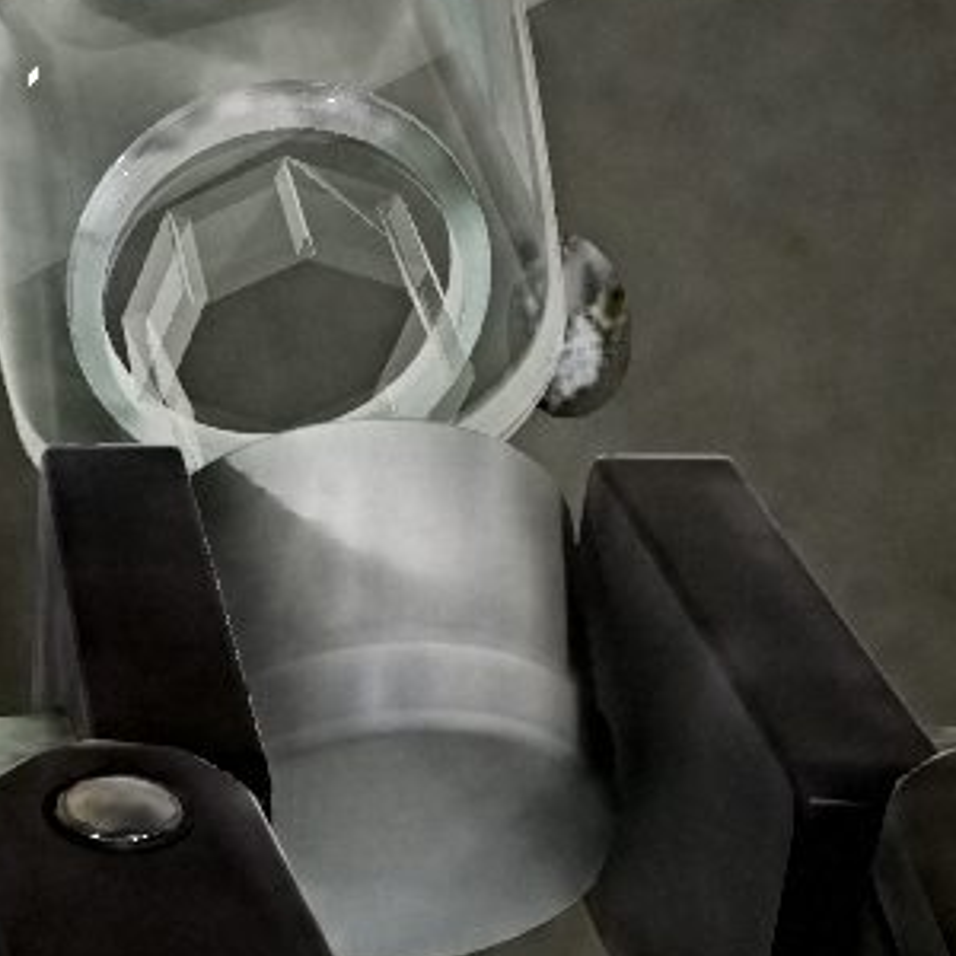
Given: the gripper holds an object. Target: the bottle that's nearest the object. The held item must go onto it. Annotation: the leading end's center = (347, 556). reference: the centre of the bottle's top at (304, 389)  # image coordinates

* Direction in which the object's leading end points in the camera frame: [0.00, -0.85, 0.53]
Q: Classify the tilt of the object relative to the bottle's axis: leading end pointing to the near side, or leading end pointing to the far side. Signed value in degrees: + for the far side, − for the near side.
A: -23
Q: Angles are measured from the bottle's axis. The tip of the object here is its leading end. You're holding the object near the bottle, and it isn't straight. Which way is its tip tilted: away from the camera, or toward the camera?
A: toward
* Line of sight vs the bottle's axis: 27°
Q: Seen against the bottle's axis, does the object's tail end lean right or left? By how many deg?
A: 6° left
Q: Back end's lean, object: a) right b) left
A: b
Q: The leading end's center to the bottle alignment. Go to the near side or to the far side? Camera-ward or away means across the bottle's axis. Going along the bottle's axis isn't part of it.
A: Near side
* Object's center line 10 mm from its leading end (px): (367, 711)
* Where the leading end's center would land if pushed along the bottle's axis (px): (322, 464)
